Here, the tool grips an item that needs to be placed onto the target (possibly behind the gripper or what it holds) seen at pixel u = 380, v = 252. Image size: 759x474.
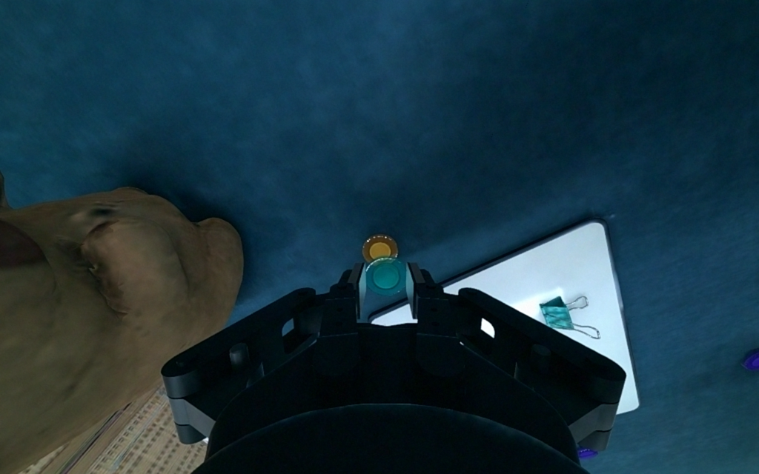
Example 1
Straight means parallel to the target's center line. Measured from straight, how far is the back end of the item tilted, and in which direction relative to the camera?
6°, toward the camera

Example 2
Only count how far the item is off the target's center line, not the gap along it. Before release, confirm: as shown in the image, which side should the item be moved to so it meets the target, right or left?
Left

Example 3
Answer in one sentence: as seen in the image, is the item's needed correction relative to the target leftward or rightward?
Its needed correction is leftward.
